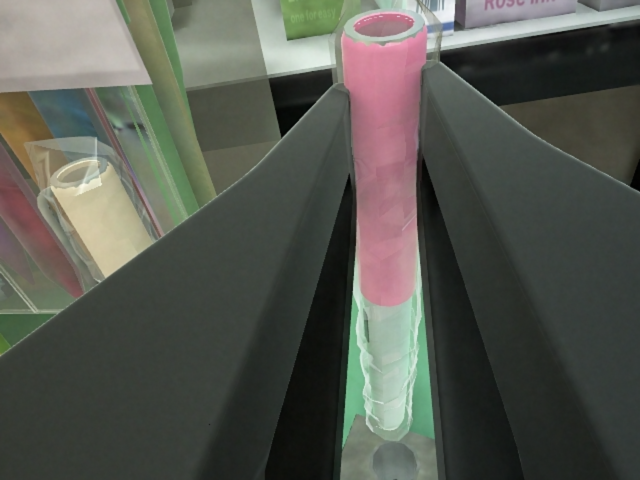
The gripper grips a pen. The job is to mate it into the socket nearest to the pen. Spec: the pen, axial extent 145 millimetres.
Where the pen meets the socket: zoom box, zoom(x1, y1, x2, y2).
zoom(260, 210, 530, 480)
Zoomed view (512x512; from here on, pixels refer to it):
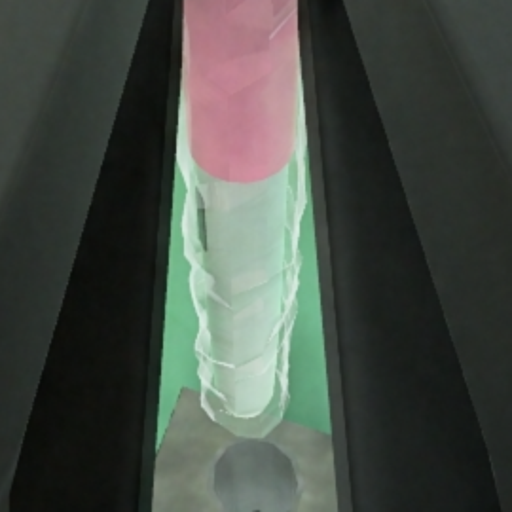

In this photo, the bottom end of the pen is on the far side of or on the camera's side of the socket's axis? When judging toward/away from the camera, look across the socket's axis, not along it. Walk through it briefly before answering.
Lower end at (244, 396), socket at (254, 480)
Gap along the axis ≈ 31.9 mm
Pushed straight in, it lands at (251, 471)
Its miss has a component of 8.5 px away from the camera
Scale that way ≈ 4.81 px/mm
Offset = 8.5 / 4.81 = 1.8 mm
So: far side

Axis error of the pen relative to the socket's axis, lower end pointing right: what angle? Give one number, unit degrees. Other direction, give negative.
-2

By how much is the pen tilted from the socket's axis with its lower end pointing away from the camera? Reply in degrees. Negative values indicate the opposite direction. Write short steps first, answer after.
If it were straight, the pen would be seen about 28° from end-on
It's seen about 21° from end-on
Its top leans 28 - 21 = 7° towards the camera, so its lower end points away from the camera
So: +7
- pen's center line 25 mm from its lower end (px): (244, 337)
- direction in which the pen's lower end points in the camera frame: [0.12, 0.68, 0.72]
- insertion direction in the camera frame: [0.14, 0.76, 0.63]
